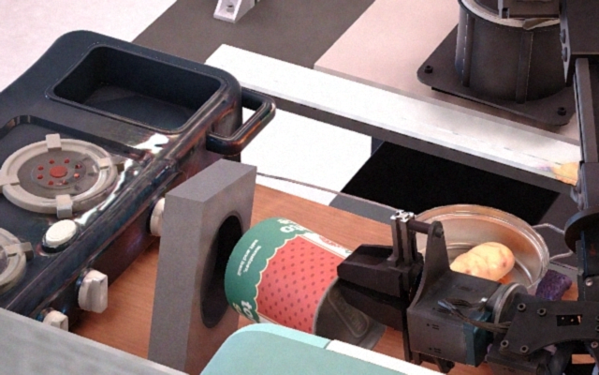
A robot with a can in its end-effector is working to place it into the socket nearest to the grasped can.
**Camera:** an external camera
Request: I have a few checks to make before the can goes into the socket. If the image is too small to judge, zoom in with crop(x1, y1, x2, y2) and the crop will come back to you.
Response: crop(110, 45, 440, 375)
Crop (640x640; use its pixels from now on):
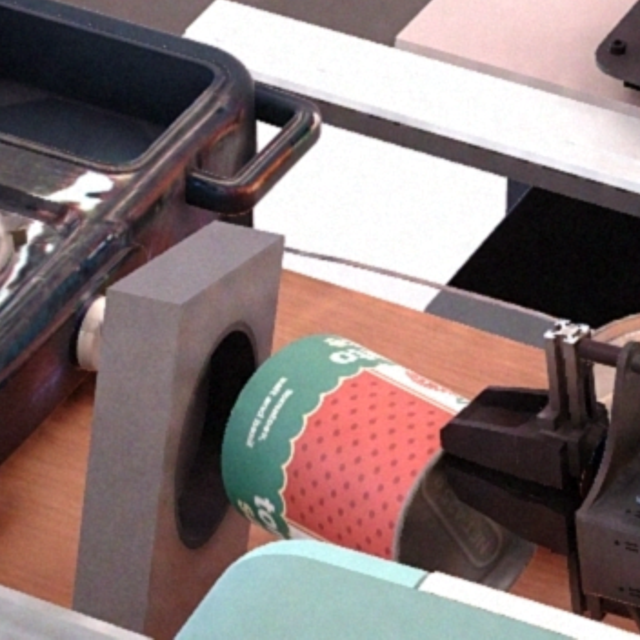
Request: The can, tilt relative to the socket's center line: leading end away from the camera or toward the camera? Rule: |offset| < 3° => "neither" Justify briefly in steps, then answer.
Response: If it were straight, the can would be seen about 74° from end-on
It's seen about 48° from end-on
Its rear end leans 74 - 48 = 26° toward the camera, so its leading end points away from the camera
Final answer: away
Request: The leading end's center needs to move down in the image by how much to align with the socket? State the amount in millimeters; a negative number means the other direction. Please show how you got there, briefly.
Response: Leading end at (298, 430), socket at (217, 434)
Gap along the axis ≈ 26.1 mm
Pushed straight in, it lands at (221, 412)
Its miss has a component of 22.3 px up in the image
Scale that way ≈ 3.16 px/mm
Offset = 22.3 / 3.16 = 7.1 mm
Final answer: 7.1
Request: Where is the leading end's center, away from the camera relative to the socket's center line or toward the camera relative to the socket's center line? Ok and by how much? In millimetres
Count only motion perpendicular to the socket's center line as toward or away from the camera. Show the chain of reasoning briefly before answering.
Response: Leading end at (298, 430), socket at (217, 434)
Gap along the axis ≈ 26.1 mm
Pushed straight in, it lands at (221, 412)
Its miss has a component of 1.1 px toward the camera
Scale that way ≈ 0.94 px/mm
Offset = 1.1 / 0.94 = 1.2 mm
Final answer: toward, 1.2 mm
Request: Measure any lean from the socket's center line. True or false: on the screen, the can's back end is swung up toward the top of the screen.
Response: False
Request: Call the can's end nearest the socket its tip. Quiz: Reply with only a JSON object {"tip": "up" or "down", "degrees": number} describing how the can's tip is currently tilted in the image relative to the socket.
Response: {"tip": "up", "degrees": 11}
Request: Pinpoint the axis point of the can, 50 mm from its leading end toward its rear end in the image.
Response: (405, 486)
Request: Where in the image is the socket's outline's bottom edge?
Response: (193, 539)
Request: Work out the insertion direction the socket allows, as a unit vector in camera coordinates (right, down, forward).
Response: [-0.94, -0.20, 0.27]
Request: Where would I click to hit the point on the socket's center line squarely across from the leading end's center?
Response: (294, 452)
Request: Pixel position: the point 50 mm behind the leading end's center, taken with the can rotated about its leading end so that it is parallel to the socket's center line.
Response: (448, 463)
